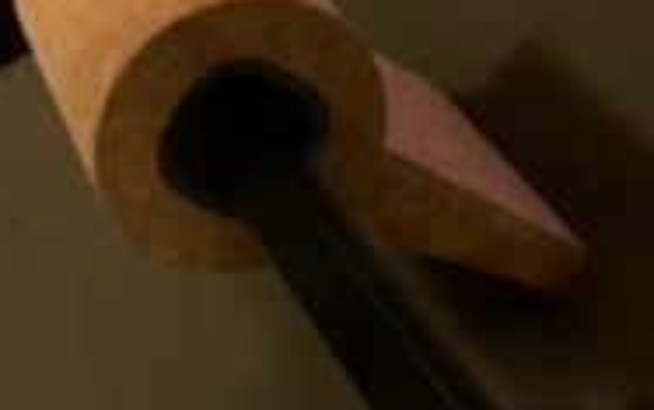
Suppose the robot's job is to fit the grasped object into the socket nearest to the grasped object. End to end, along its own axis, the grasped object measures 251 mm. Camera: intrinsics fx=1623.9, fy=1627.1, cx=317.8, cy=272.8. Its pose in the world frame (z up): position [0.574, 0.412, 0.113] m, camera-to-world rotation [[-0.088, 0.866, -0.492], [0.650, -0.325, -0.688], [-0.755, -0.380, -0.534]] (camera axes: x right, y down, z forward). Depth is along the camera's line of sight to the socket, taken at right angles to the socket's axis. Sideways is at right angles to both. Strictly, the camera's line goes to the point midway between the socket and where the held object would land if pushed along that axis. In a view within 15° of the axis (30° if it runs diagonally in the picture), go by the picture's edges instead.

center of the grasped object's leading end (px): (272, 185)
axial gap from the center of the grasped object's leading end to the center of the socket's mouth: 0.34 cm

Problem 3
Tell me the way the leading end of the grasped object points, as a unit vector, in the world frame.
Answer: [-0.79, -0.61, 0.05]

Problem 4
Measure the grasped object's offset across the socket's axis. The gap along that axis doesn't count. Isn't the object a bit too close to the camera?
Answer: No

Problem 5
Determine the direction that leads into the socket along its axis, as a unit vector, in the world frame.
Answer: [-0.80, -0.60, 0.00]

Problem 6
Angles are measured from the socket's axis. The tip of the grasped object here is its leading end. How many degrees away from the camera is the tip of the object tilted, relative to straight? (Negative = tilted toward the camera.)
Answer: -2°

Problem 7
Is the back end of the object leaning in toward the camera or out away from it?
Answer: away

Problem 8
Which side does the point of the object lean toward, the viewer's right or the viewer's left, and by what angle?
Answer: The viewer's left, 2°

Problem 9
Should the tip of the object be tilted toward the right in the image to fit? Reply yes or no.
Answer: yes
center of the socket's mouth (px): (244, 140)
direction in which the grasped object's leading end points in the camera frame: [-0.36, -0.51, 0.78]
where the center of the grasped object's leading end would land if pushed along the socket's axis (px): (262, 169)
